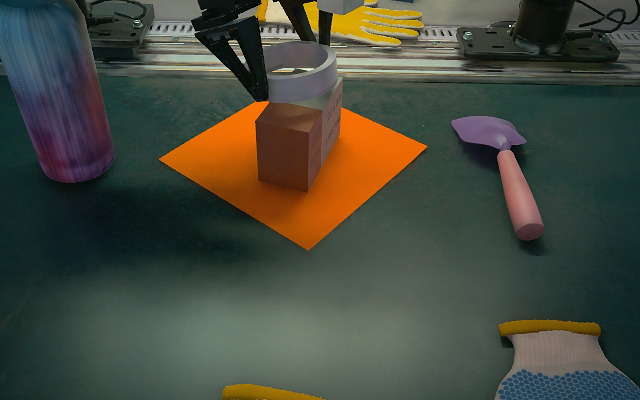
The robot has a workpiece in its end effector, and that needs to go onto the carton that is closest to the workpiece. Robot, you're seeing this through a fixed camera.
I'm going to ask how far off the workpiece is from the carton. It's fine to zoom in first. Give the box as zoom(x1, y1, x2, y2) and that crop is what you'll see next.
zoom(210, 0, 400, 190)
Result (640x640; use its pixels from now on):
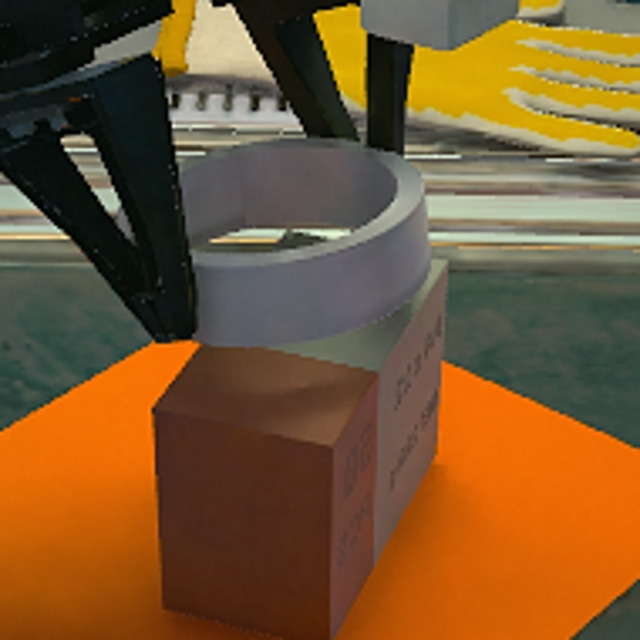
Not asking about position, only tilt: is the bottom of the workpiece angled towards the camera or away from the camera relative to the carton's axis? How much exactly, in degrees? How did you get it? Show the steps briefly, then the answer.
If it were straight, the workpiece would be seen about 60° from end-on
It's seen about 65° from end-on
Its top leans 65 - 60 = 5° away from the camera, so its bottom points towards the camera
Final answer: 5° towards
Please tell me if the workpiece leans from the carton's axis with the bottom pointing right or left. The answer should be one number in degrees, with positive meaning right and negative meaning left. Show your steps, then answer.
Bottom at [280, 276]
20 mm back along its center line: [271, 211]
If it were straight, that would be at [279, 213]
The difference has a component of 8.4 px left
At about 3.57 px/mm, that's 8.4 / 3.57 = 2.4 mm
Its top leans asin(2.4 / 20) = 7° that way, so its bottom points right
Final answer: +7
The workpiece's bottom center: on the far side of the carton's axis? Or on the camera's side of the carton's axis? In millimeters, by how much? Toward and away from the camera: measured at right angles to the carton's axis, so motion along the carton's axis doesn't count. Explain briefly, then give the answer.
Bottom at [280, 276], carton at [307, 329]
Gap along the axis ≈ 8.9 mm
Pushed straight on, it lands at [280, 303]
Its miss has a component of 25.7 px away from the camera
Scale that way ≈ 1.84 px/mm
Offset = 25.7 / 1.84 = 14.0 mm
Final answer: 14.0 mm to the far side
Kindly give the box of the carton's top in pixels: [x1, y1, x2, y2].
[148, 227, 450, 447]
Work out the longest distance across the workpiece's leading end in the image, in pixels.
303
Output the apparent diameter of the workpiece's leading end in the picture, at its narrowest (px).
131
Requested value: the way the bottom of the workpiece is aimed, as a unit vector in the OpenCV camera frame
[0.09, 0.80, 0.59]
